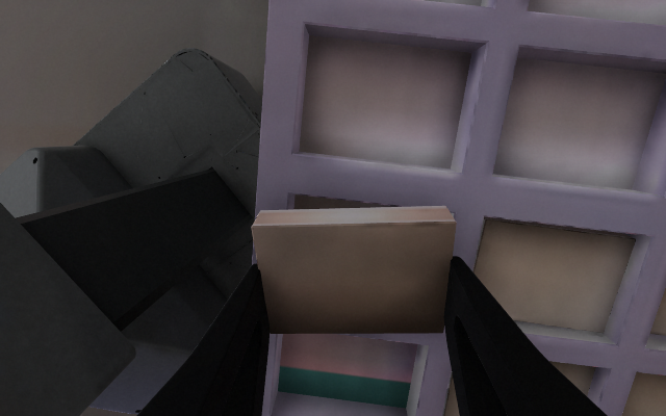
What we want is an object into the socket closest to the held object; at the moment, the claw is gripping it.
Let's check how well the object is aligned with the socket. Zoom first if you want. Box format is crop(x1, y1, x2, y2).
crop(130, 16, 530, 416)
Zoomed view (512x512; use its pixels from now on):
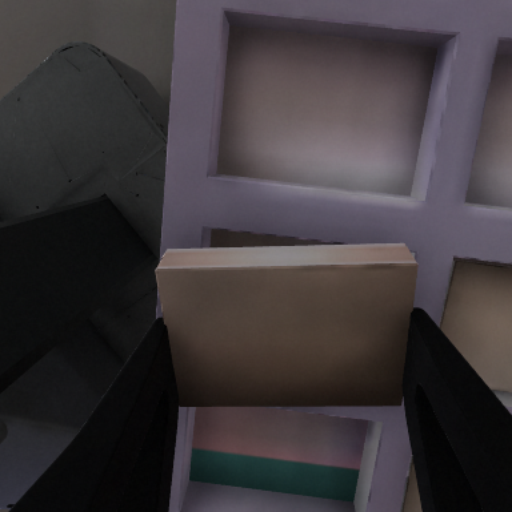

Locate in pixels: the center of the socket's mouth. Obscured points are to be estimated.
(299, 312)

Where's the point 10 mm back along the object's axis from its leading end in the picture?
(286, 343)

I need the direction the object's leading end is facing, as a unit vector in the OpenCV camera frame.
[0.04, -0.43, 0.90]

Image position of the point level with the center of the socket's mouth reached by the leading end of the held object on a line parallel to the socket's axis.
(285, 295)

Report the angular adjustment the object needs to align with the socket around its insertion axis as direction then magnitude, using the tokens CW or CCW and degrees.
CW 9

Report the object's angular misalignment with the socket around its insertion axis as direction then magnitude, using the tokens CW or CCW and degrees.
CCW 9

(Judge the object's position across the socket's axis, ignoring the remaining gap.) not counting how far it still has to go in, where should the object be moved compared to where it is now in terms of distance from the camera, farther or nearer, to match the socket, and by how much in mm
farther, 5 mm

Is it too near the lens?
Yes

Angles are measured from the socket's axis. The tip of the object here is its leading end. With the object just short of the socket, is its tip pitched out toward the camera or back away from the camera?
Out toward the camera

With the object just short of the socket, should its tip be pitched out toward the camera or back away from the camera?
Back away from the camera
